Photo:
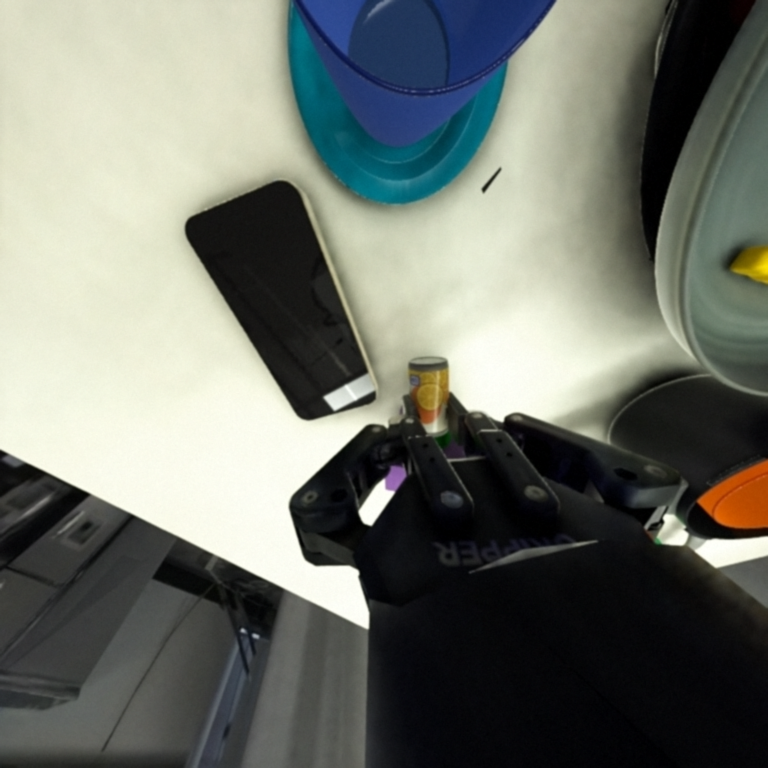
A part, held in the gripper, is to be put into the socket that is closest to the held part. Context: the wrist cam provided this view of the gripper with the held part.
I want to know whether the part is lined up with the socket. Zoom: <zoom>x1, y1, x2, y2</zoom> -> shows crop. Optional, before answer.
<zoom>370, 330, 520, 480</zoom>
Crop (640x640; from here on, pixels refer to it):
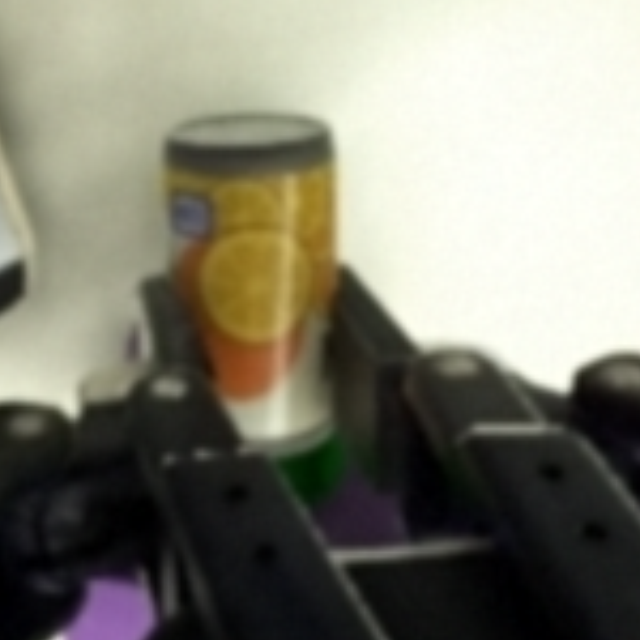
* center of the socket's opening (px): (250, 448)
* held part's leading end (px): (253, 419)
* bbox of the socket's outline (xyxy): [169, 396, 334, 508]
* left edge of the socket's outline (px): (169, 439)
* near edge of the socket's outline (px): (246, 507)
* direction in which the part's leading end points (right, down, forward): [0.07, 0.96, 0.28]
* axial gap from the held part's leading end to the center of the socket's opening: 7 mm
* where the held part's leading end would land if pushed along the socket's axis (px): (251, 448)
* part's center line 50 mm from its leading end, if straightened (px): (270, 156)
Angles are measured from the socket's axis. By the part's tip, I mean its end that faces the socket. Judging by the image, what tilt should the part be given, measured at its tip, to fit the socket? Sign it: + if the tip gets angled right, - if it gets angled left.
-4°
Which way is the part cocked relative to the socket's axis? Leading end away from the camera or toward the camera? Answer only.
toward
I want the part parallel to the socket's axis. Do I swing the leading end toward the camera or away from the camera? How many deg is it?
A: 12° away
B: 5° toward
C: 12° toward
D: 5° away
A
